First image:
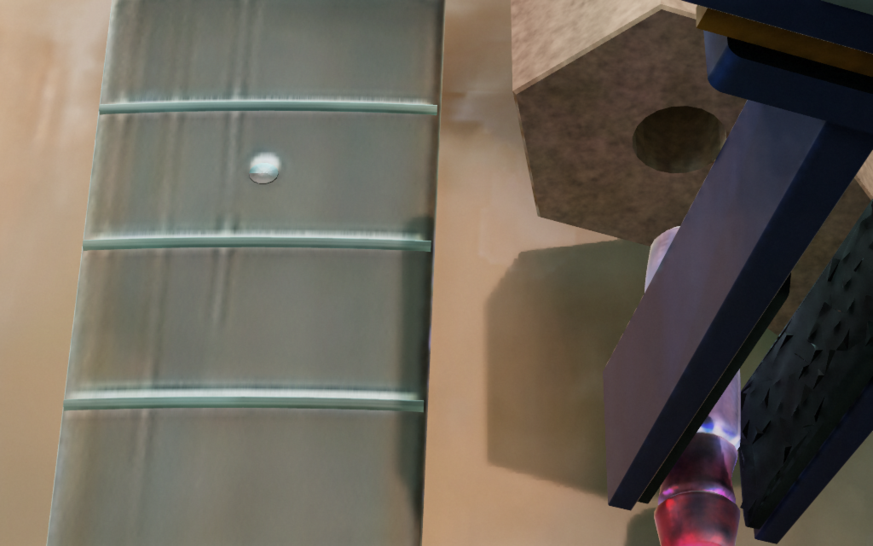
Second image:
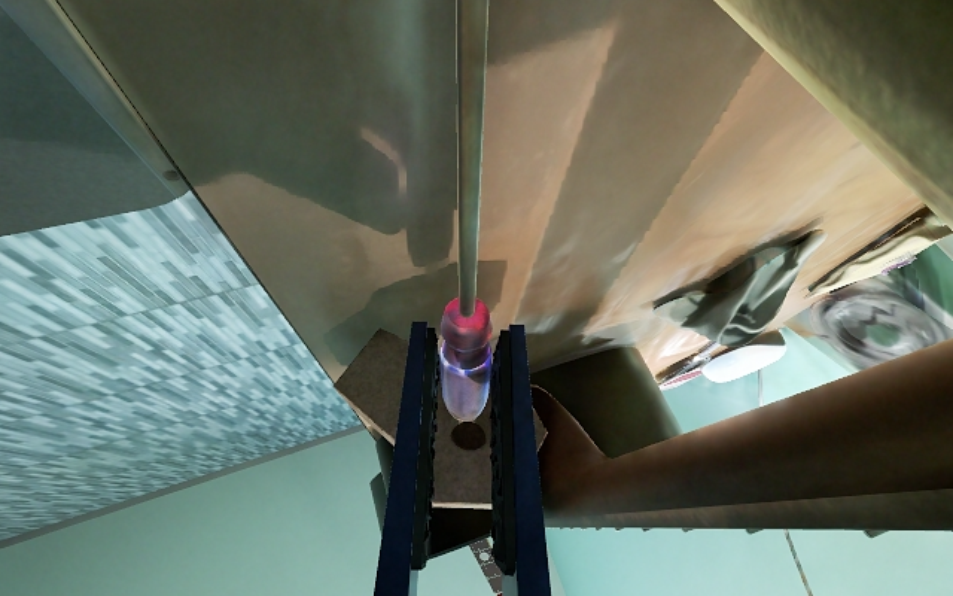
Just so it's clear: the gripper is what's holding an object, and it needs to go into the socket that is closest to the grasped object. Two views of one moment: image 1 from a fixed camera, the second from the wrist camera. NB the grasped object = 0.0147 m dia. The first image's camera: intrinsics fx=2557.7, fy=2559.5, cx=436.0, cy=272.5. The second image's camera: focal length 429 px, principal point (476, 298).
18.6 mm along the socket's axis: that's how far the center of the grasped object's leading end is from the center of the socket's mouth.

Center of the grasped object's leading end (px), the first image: (688, 242)
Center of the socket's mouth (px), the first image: (679, 140)
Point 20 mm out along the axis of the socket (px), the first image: (686, 228)
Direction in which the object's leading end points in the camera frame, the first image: [0.03, -0.82, 0.57]
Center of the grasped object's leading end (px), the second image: (465, 404)
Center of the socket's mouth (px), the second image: (470, 428)
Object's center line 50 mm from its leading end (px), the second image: (466, 327)
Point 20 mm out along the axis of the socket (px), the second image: (472, 417)
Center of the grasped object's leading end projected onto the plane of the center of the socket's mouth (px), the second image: (464, 416)
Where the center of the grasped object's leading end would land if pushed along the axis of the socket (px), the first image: (681, 161)
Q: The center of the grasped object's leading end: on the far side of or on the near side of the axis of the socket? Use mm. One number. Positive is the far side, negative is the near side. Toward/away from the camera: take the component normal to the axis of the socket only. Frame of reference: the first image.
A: 5
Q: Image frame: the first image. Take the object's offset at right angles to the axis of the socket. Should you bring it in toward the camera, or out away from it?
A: In toward the camera
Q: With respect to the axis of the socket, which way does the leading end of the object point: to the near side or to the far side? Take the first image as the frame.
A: Near side
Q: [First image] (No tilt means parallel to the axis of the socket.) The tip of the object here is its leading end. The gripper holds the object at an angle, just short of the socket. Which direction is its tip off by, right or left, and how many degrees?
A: Right, 2 degrees
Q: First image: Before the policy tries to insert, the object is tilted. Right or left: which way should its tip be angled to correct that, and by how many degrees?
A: Left, 2 degrees
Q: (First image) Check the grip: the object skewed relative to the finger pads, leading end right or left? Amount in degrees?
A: Left, 2°
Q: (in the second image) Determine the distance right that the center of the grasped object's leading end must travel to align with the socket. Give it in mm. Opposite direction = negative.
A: 2
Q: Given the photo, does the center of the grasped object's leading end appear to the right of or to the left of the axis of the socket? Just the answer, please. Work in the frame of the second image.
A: Left
